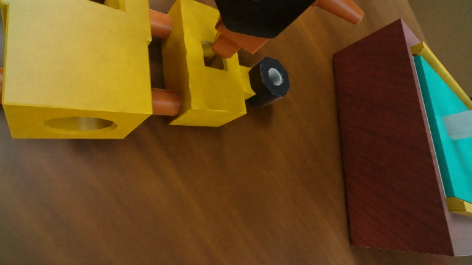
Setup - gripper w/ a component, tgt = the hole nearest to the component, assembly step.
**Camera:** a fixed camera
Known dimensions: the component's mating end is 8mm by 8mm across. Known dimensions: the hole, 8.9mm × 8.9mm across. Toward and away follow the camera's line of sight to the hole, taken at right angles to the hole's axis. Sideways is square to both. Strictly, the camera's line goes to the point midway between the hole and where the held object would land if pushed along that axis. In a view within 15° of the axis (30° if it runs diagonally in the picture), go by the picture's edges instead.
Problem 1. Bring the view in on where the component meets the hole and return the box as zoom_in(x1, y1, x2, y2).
zoom_in(160, 0, 260, 100)
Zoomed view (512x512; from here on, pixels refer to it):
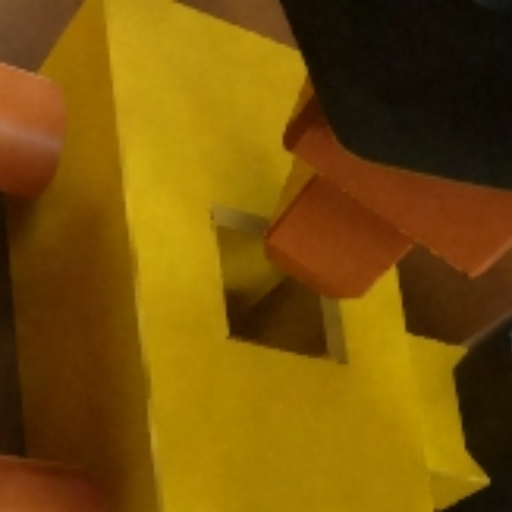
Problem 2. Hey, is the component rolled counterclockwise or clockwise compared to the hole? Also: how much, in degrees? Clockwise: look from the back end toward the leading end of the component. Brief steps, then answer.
Across its leading end, its midline runs from (266, 227) to (345, 279)
Matched to the hole, that would run from (265, 245) to (346, 262)
So it's rolled about 26° clockwise
Answer: clockwise, 26°
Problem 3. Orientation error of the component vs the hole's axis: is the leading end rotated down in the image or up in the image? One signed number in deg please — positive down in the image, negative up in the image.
5
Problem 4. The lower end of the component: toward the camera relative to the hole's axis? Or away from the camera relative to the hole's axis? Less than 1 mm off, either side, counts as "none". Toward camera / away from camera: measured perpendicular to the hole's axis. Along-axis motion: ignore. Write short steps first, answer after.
Leading end at (306, 253), hole at (280, 285)
Gap along the axis ≈ 2.4 mm
Pushed straight in, it lands at (288, 270)
Its miss has a component of 15.8 px away from the camera
Scale that way ≈ 9.44 px/mm
Offset = 15.8 / 9.44 = 1.7 mm
Answer: away
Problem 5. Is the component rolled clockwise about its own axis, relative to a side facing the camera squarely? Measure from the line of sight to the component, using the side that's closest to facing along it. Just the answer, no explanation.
no
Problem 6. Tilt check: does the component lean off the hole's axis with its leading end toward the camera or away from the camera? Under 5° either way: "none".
none
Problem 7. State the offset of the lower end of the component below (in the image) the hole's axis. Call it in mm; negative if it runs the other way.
-0.4
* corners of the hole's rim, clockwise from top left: (216, 210), (325, 241), (341, 357), (231, 332)
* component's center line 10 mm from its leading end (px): (378, 171)
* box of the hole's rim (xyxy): [216, 210, 341, 357]
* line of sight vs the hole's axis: 46°
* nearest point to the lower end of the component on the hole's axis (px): (298, 269)
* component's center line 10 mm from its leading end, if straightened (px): (390, 179)
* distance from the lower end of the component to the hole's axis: 1.7 mm
